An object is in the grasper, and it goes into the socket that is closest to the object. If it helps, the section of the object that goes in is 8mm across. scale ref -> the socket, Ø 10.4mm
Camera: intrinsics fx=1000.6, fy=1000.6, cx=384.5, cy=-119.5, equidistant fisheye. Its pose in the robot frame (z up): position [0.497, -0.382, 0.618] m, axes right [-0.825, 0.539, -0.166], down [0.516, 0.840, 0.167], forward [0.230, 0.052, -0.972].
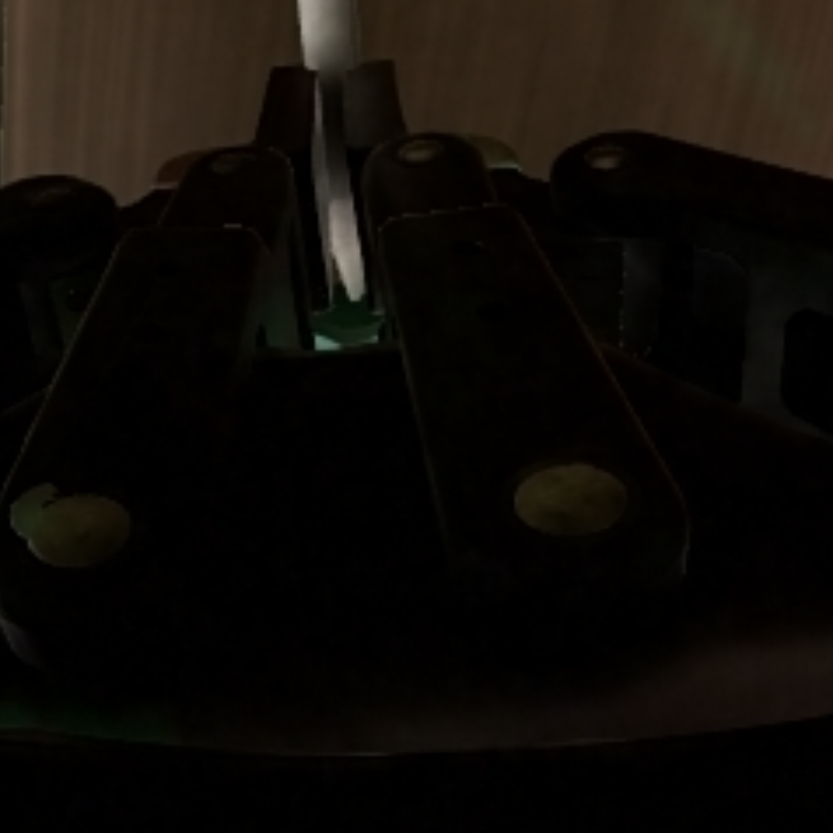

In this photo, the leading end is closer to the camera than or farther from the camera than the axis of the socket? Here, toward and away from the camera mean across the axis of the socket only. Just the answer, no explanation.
farther
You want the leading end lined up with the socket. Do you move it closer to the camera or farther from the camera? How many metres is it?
0.0020 m closer
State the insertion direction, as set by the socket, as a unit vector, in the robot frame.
[0.49, 0.87, 0.00]
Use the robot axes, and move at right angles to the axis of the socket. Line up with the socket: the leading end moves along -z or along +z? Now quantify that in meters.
0.0020 m +z
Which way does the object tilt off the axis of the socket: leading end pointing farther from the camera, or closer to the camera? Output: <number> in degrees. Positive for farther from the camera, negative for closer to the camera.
-2
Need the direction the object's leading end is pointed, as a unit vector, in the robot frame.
[0.48, 0.88, 0.03]
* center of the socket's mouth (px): [353, 309]
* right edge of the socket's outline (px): [387, 306]
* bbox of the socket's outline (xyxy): [319, 292, 387, 328]
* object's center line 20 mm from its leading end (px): [344, 184]
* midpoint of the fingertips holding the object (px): [339, 125]
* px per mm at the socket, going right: 6.4
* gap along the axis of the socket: 0.0012 m
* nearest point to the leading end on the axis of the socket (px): [353, 303]
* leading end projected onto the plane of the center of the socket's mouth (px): [356, 302]
